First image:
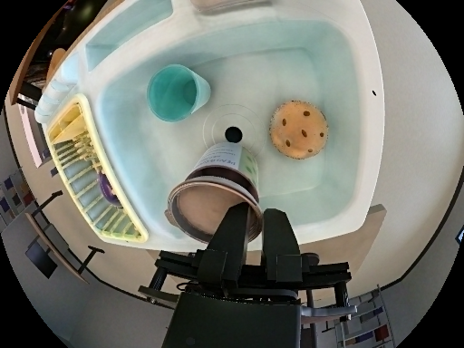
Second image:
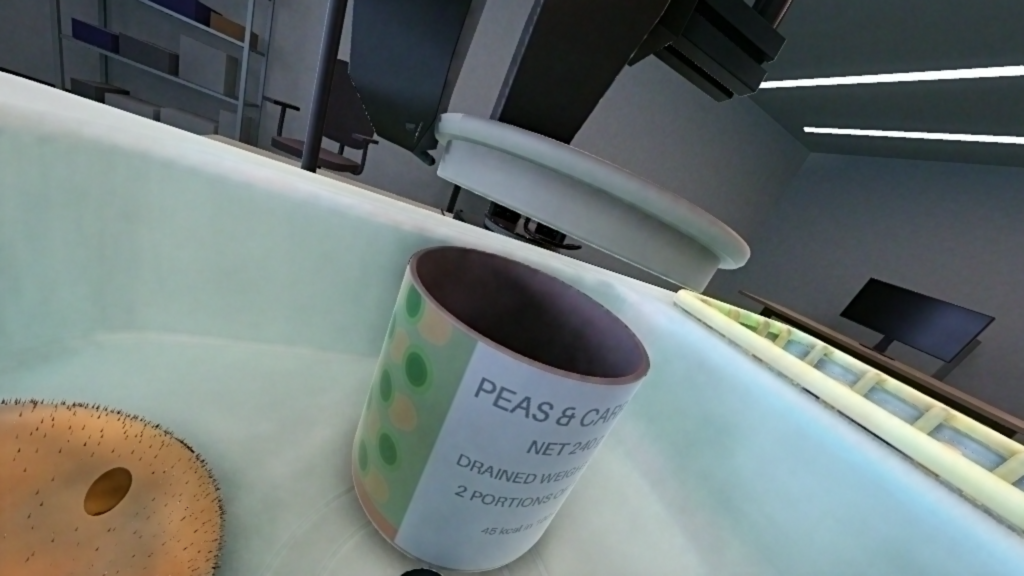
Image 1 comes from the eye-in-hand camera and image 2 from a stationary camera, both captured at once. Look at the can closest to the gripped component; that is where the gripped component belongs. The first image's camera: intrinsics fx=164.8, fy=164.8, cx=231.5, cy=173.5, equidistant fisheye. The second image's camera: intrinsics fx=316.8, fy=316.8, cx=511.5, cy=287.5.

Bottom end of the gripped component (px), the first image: [216, 210]
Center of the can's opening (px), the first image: [219, 200]
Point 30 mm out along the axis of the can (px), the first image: [210, 227]
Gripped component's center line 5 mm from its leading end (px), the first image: [214, 216]
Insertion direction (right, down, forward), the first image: [0.12, -0.47, 0.88]
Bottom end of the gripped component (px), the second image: [563, 232]
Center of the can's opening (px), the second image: [533, 297]
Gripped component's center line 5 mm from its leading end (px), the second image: [573, 211]
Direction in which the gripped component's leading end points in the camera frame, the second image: [-0.40, 0.89, 0.22]
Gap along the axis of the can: 19 mm
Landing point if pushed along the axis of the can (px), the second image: [530, 304]
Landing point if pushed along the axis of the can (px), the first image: [220, 195]
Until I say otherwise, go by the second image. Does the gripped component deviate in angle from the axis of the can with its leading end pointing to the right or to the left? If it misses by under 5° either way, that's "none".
none
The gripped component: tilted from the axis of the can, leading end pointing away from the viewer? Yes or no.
No
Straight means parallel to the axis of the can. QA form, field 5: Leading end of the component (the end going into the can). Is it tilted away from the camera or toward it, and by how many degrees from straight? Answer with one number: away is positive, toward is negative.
-6°
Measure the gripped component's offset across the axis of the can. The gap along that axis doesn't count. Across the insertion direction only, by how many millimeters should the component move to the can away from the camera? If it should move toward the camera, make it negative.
+6 mm
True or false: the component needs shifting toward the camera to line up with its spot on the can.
False
